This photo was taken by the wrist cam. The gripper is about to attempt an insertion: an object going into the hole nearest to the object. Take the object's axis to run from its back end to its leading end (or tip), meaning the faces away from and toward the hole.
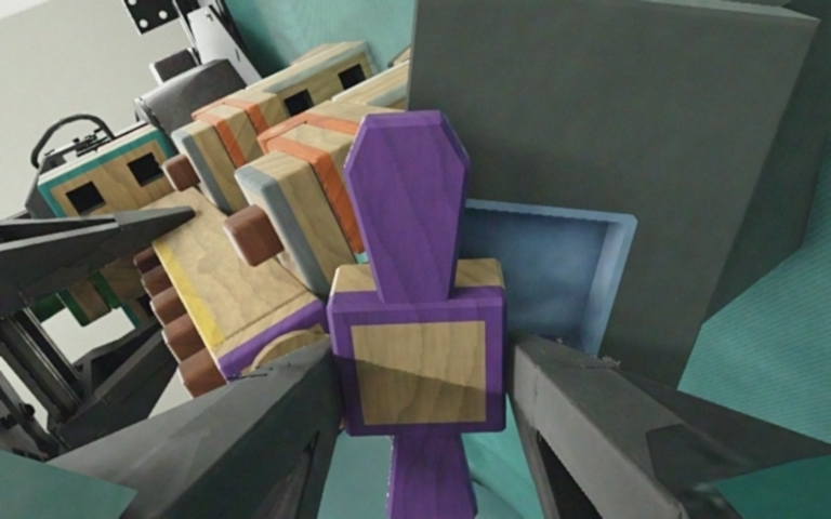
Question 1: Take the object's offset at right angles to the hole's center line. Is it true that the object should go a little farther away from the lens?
No

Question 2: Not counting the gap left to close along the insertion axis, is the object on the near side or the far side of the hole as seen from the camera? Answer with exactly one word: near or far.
far

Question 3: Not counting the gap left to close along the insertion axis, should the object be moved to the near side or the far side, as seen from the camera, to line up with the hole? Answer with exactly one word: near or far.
near

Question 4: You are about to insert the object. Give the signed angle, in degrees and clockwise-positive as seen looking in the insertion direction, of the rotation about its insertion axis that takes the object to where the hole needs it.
+9°

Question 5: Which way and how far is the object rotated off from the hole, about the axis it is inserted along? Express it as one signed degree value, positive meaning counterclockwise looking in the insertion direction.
+9°

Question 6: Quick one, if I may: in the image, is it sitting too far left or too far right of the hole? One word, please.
left

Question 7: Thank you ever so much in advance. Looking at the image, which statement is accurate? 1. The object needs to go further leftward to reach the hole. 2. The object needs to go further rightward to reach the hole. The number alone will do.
2
